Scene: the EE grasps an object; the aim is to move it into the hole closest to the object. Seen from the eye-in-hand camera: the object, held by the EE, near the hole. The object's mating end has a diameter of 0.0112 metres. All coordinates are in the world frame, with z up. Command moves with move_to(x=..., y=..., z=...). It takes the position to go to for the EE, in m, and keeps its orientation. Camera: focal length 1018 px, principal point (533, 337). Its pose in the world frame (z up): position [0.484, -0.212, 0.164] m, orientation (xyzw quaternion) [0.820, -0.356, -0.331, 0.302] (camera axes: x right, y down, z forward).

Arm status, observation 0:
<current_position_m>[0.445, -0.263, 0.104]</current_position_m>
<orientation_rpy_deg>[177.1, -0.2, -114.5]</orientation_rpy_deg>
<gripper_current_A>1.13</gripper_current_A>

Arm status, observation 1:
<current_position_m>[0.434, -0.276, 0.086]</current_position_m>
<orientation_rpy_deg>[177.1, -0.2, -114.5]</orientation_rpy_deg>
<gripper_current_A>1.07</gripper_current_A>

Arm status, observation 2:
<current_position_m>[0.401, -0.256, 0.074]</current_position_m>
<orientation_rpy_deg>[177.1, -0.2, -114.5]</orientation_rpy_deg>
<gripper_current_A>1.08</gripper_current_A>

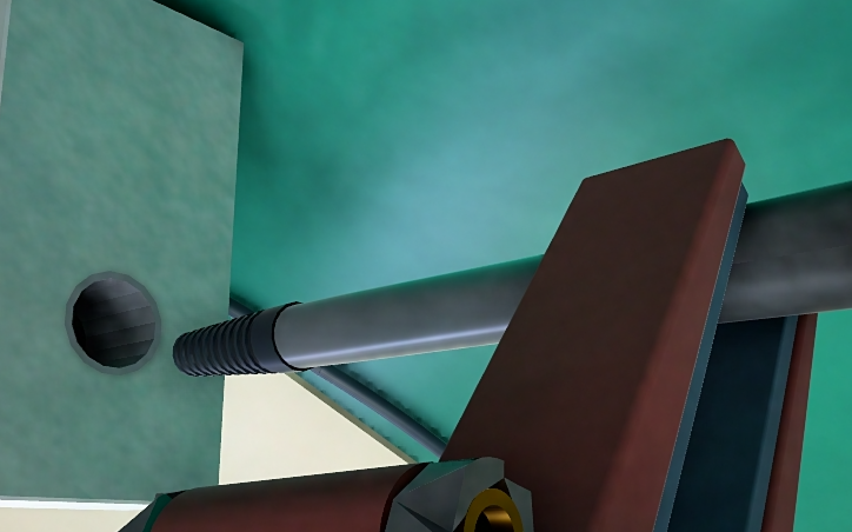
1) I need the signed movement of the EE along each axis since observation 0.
[-0.044, 0.007, -0.030]

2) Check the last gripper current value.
1.08 A

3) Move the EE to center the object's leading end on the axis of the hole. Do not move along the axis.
move_to(x=0.405, y=-0.247, z=0.072)
